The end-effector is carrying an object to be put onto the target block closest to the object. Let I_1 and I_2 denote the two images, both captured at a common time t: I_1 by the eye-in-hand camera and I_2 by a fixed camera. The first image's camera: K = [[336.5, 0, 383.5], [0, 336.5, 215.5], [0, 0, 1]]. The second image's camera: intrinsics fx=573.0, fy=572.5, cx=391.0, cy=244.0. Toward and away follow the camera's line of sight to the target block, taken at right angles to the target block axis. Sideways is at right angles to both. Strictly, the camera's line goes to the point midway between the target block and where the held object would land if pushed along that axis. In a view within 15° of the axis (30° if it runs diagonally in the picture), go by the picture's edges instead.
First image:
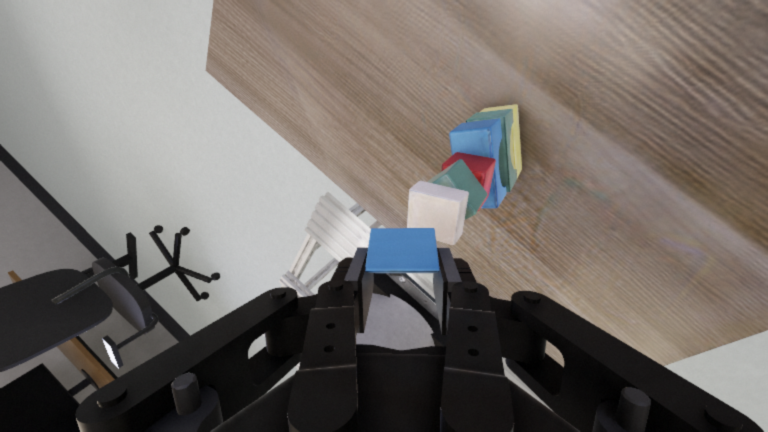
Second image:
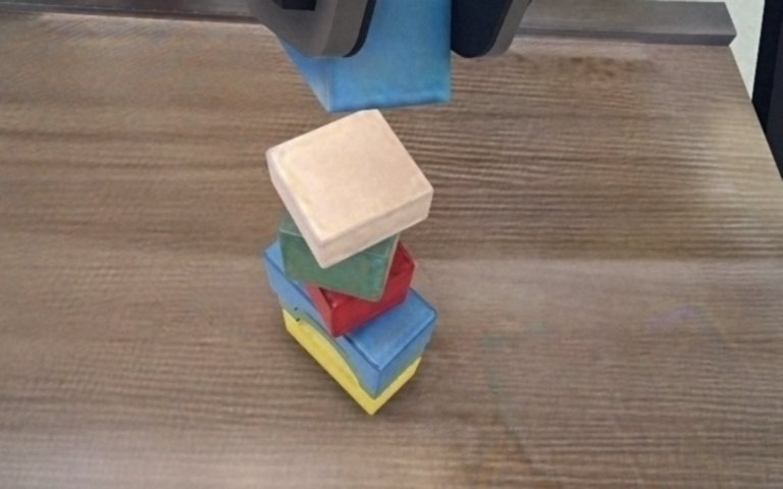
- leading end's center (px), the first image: x=403, y=250
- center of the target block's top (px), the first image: x=431, y=218
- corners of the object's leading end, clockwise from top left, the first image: x=370, y=226, x=434, y=226, x=432, y=271, x=374, y=271
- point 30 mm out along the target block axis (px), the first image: x=408, y=244
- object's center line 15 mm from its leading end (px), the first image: x=402, y=271
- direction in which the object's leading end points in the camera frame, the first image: [0.06, -0.56, 0.83]
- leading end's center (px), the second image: x=352, y=50
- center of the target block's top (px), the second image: x=349, y=168
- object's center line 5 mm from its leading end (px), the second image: x=364, y=28
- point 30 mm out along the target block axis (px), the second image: x=351, y=76
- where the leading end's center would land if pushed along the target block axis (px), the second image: x=349, y=167
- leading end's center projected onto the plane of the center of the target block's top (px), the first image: x=431, y=217

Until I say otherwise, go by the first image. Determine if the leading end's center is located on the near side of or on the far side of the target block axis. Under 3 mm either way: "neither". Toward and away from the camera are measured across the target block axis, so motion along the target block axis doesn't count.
neither

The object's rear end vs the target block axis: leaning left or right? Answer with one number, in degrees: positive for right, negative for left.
24

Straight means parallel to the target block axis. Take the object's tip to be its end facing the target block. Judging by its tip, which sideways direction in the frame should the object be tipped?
Right

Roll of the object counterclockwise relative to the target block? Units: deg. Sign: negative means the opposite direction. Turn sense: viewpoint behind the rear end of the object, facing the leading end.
2

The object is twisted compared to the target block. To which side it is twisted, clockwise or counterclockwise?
Counterclockwise
